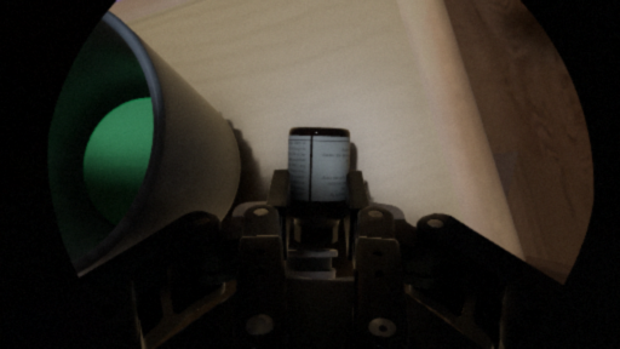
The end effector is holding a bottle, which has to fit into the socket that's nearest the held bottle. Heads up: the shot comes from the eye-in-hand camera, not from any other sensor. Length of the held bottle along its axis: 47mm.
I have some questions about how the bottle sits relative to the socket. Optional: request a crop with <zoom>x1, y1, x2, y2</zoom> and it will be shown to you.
<zoom>240, 110, 420, 290</zoom>
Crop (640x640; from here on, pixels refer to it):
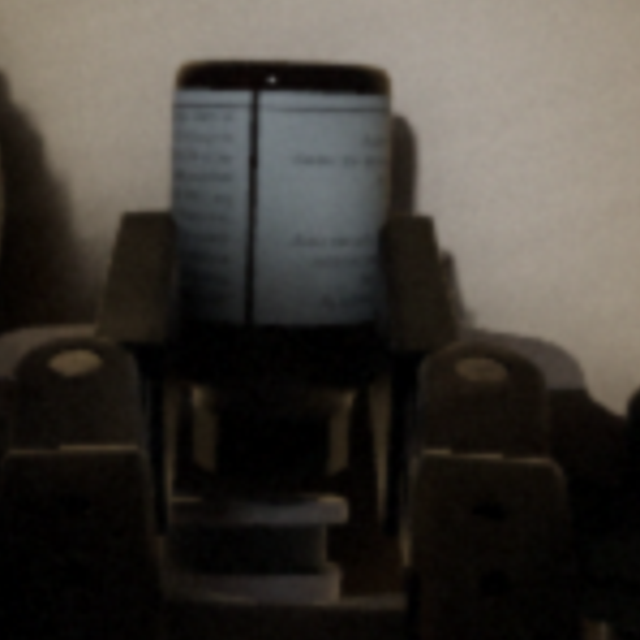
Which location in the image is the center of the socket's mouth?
[243, 496]
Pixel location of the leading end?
[270, 463]
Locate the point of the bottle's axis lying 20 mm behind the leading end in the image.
[275, 296]
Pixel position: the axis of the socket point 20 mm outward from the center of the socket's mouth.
[247, 327]
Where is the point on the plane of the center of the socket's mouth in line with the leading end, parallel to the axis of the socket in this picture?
[269, 497]
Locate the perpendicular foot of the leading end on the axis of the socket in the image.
[244, 463]
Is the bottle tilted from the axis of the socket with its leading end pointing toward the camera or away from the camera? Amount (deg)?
11 degrees away
